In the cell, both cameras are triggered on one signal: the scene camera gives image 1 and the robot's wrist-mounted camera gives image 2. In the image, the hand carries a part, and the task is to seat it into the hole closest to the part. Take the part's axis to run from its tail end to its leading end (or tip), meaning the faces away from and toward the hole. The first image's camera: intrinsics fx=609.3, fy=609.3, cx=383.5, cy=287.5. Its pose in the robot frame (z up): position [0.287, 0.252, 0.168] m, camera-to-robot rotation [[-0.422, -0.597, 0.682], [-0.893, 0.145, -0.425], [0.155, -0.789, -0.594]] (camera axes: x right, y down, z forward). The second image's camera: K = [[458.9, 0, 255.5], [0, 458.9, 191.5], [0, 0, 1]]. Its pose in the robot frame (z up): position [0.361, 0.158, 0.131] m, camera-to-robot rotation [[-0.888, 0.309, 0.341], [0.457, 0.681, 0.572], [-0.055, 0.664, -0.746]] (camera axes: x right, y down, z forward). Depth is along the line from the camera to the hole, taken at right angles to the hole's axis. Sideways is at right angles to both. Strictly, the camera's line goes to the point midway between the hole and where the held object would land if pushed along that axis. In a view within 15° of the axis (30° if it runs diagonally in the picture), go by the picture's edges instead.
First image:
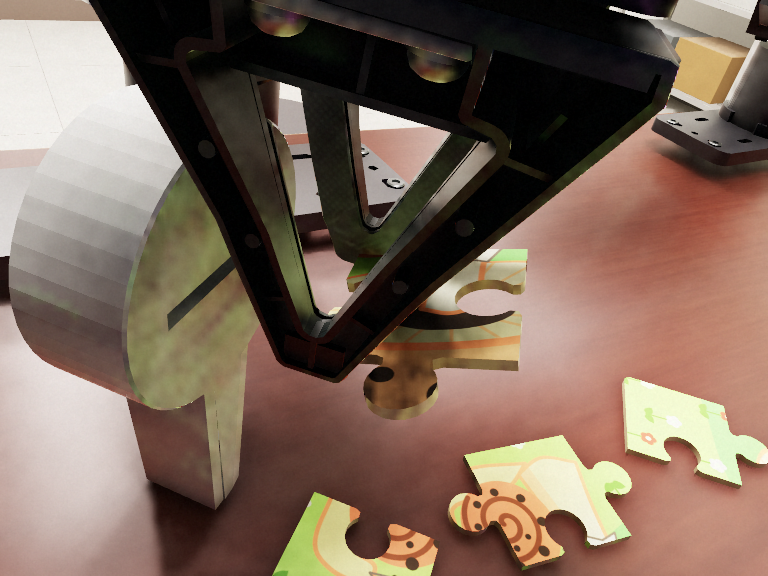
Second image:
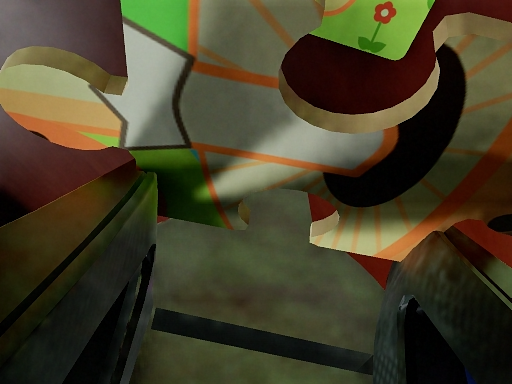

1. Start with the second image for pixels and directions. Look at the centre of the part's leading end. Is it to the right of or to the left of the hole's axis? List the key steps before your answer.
Leading end at (277, 230), hole at (269, 342)
Gap along the axis ≈ 24.2 mm
Pushed straight in, it lands at (232, 314)
Its miss has a component of 46.1 px to the left
Scale that way ≈ 5.53 px/mm
Offset = 46.1 / 5.53 = 8.3 mm
=> left
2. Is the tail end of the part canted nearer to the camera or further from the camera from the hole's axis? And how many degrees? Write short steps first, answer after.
If it were straight, the part would be seen about 47° from end-on
It's seen about 28° from end-on
Its tail end leans 47 - 28 = 19° nearer to the camera, so its leading end points further from the camera
=> 19 deg nearer
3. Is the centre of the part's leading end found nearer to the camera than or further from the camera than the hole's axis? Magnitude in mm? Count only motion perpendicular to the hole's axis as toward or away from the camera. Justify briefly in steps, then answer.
The second image: leading end at (277, 230), hole at (269, 342)
The first image: leading end at (339, 299), hole at (227, 267)
Let g be the gap along the axis, d the offset away from the second image's camera, and s the offset to the right in the second image
s ≈ -8.4 mm
In the second image it looks 13.8 mm out along the axis: 0.57 g + 0.82 d + 0.07 s = 13.8
In the first image it looks 25.4 mm out along the axis: 0.91 g + 0.12 d - 0.41 s = 25.4
Solving: g = 24.0 mm, d = 0.9 mm
=> 0.9 mm further
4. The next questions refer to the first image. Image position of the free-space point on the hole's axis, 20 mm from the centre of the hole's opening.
(309, 297)
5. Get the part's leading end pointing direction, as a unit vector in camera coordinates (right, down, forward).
[-0.96, -0.01, 0.27]
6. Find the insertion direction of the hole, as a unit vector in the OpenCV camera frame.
[-0.93, -0.33, 0.19]
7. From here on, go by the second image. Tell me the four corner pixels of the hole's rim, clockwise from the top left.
(155, 307), (373, 354), (376, 376), (150, 329)
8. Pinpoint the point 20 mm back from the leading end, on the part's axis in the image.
(314, 156)
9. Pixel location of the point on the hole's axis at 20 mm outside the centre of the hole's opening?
(312, 279)
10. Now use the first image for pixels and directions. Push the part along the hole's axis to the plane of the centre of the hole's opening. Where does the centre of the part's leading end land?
(244, 265)
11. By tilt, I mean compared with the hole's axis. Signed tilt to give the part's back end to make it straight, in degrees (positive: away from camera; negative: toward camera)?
+6°
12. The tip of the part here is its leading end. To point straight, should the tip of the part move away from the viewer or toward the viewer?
toward
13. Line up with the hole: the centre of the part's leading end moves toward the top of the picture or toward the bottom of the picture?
down
